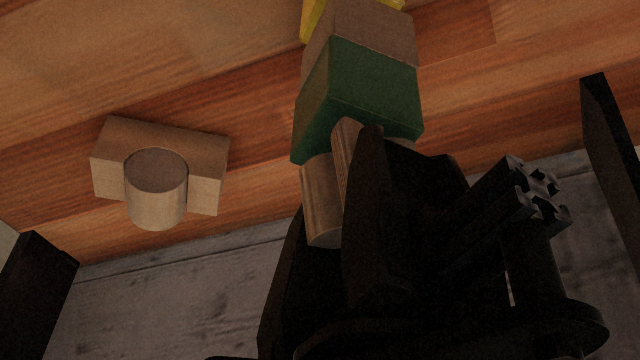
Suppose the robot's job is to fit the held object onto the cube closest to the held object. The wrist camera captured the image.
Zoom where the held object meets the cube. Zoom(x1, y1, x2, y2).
zoom(200, 0, 480, 280)
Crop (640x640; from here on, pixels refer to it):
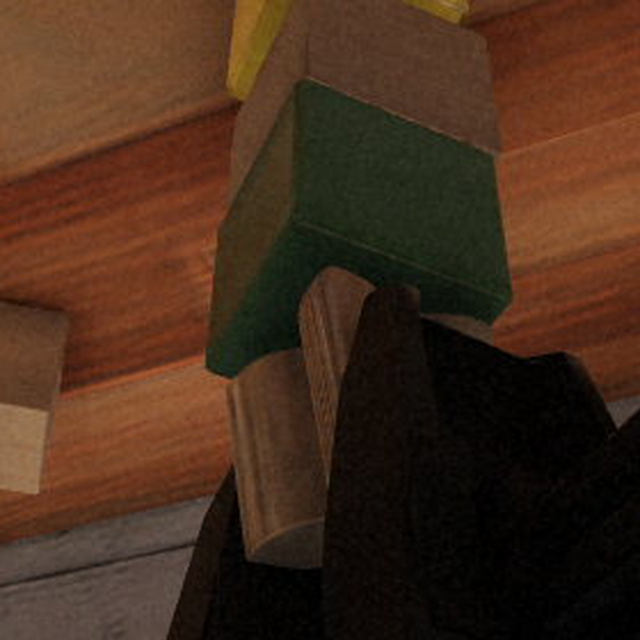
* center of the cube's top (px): [353, 338]
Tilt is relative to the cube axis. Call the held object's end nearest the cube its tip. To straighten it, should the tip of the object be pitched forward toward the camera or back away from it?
The tip should be pitched back away from the camera.
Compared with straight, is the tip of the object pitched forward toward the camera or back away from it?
The tip is pitched forward toward the camera.
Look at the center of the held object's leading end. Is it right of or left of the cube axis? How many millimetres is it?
0 mm
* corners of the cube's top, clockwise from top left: [293, 214], [519, 298], [402, 440], [200, 374]
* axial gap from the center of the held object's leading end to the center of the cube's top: 4 mm
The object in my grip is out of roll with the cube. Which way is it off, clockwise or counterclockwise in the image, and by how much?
Clockwise, by 7°.
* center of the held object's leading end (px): [355, 357]
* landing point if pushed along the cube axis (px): [354, 335]
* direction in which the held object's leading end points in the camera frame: [-0.12, -0.79, 0.61]
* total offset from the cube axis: 0 mm
